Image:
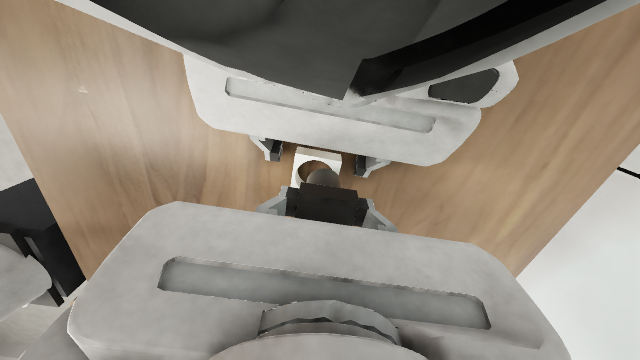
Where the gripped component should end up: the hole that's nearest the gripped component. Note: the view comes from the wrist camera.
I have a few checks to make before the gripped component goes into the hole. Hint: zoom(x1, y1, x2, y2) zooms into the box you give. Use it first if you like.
zoom(260, 140, 360, 240)
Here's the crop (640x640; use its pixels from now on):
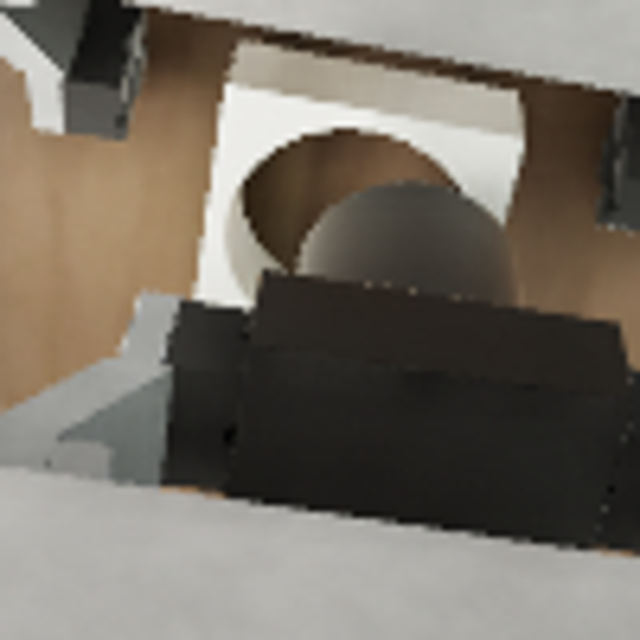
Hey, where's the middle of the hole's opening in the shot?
(350, 243)
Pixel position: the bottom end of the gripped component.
(409, 277)
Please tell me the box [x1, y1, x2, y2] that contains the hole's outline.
[226, 128, 476, 349]
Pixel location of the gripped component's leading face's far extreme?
(401, 369)
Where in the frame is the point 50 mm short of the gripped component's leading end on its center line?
(403, 473)
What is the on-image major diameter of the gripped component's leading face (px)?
222 px
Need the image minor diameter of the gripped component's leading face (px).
189 px
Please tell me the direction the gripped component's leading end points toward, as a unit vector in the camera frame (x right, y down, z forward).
[0.03, -0.50, 0.86]
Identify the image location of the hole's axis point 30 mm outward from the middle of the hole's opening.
(339, 343)
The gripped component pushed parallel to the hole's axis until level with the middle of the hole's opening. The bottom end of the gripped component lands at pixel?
(409, 267)
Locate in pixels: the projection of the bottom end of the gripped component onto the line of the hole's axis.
(349, 253)
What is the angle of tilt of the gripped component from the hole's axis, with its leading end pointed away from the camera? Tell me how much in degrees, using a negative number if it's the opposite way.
-1
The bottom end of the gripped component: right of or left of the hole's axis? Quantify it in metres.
right, 0.0099 m
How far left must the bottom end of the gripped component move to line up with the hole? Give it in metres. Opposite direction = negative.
+0.0099
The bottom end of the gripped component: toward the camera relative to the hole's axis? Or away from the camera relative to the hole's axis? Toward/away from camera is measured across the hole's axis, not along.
away
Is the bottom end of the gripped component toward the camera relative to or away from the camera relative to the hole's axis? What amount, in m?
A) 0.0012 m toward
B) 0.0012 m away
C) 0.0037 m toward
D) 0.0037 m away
D
